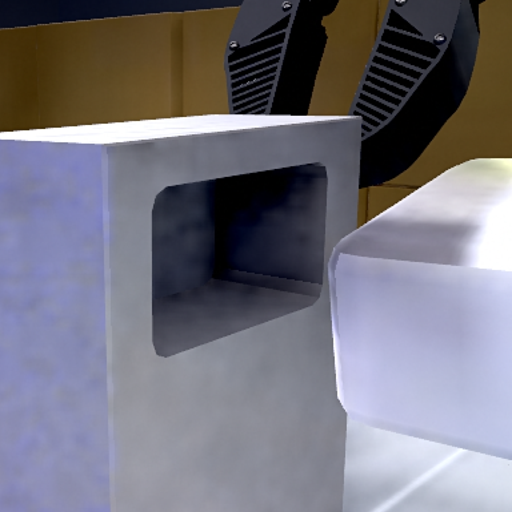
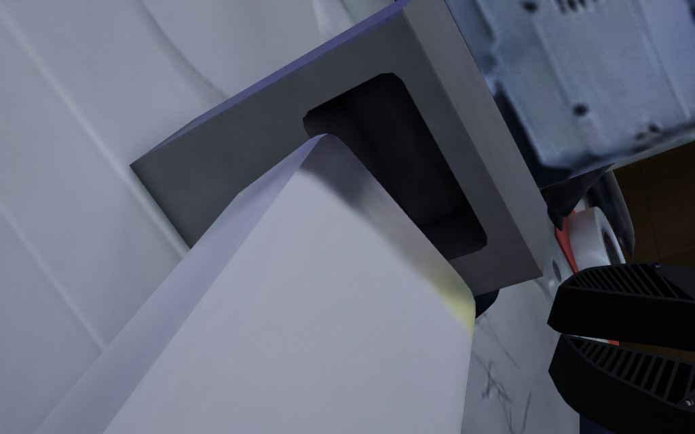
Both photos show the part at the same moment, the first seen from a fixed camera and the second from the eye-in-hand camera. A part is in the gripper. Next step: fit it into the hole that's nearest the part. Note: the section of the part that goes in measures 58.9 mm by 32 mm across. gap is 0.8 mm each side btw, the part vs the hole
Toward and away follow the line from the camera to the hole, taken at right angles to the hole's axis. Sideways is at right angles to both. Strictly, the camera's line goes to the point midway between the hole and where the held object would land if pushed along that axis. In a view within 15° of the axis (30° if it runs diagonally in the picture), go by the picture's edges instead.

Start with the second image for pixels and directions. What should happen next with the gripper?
Tilt the part's back end 3° to the left, pivoting on its leading end. Twist it 10° clockwise, as seen from its back end. Then push it straight in.

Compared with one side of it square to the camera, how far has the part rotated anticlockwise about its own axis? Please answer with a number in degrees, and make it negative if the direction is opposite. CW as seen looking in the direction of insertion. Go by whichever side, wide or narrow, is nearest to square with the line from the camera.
-30

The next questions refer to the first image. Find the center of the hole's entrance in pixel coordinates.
(247, 252)

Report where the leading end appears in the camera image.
(396, 277)

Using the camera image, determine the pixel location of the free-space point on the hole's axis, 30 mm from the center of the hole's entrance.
(379, 272)

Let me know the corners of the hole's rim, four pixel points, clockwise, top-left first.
(150, 189), (328, 160), (322, 301), (152, 362)

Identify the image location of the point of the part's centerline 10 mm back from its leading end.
(450, 283)

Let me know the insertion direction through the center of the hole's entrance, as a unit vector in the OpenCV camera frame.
[-0.69, -0.17, 0.70]

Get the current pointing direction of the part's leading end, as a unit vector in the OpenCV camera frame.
[-0.71, -0.12, 0.69]

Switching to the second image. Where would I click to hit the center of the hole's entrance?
(395, 181)

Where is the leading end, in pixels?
(363, 240)

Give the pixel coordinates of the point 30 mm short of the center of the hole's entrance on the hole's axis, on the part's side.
(368, 233)

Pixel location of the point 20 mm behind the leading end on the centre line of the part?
(343, 288)

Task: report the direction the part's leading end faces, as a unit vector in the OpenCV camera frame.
[0.25, -0.50, 0.83]

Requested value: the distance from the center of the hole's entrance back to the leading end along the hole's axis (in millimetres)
33.4

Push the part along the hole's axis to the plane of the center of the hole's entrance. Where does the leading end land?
(394, 182)

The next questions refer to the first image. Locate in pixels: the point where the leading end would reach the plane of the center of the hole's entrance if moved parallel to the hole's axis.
(247, 254)

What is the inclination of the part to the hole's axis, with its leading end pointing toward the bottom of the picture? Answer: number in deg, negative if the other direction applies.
+2

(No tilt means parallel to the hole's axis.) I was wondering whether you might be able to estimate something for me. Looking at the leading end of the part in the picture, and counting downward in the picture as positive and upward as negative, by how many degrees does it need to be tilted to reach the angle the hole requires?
-2°

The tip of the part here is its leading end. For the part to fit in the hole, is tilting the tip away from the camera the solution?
Yes

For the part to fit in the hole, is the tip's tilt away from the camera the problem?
No
